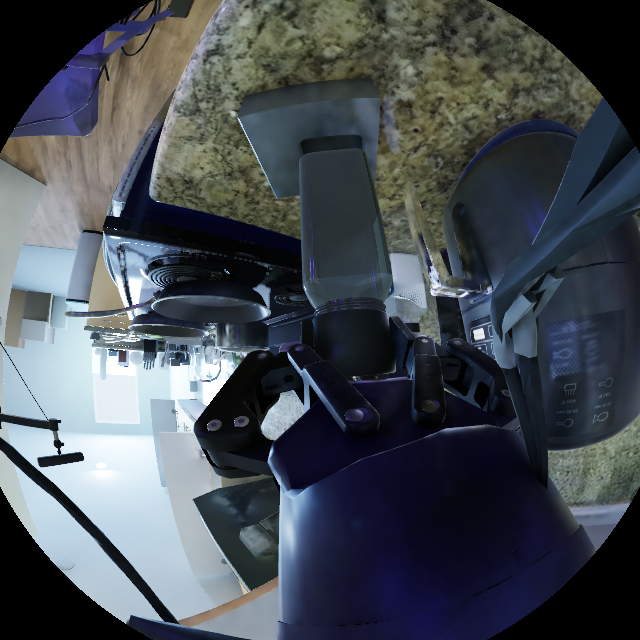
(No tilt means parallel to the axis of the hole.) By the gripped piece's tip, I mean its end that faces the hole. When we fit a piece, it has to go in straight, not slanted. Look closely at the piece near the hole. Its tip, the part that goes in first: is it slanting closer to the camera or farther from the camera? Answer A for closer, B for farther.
B
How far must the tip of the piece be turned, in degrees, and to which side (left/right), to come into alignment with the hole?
1.8 degrees, right
